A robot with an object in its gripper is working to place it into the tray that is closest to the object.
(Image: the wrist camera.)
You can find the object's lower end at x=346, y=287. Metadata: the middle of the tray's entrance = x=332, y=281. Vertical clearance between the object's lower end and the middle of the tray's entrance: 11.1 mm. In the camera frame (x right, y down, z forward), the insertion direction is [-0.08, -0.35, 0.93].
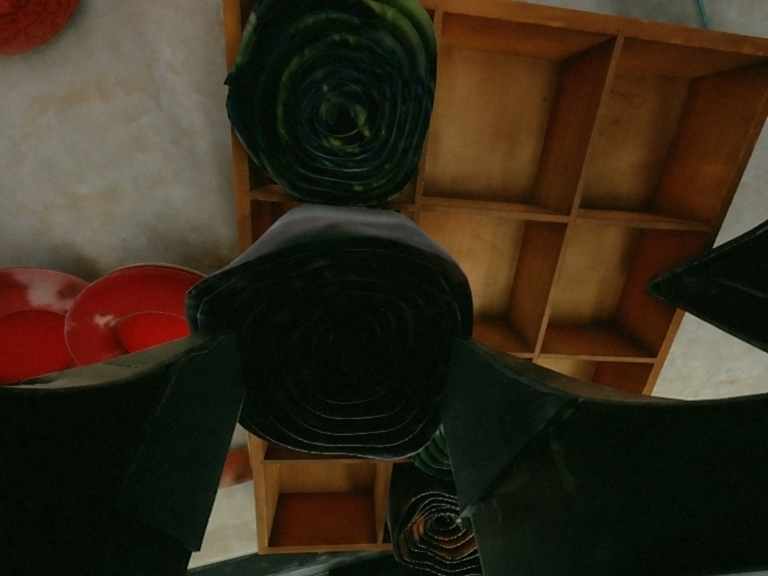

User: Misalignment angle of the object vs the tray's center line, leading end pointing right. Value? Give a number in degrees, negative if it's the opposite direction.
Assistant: 0

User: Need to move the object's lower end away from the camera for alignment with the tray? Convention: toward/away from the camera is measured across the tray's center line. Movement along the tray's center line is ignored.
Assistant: yes

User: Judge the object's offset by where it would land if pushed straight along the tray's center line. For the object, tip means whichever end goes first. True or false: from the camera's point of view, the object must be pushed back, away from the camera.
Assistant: True

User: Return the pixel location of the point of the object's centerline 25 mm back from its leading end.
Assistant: x=346, y=306

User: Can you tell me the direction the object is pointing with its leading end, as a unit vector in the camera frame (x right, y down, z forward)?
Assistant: [-0.09, -0.34, 0.94]

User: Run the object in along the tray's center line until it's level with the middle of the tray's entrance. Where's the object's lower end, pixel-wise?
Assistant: x=347, y=280
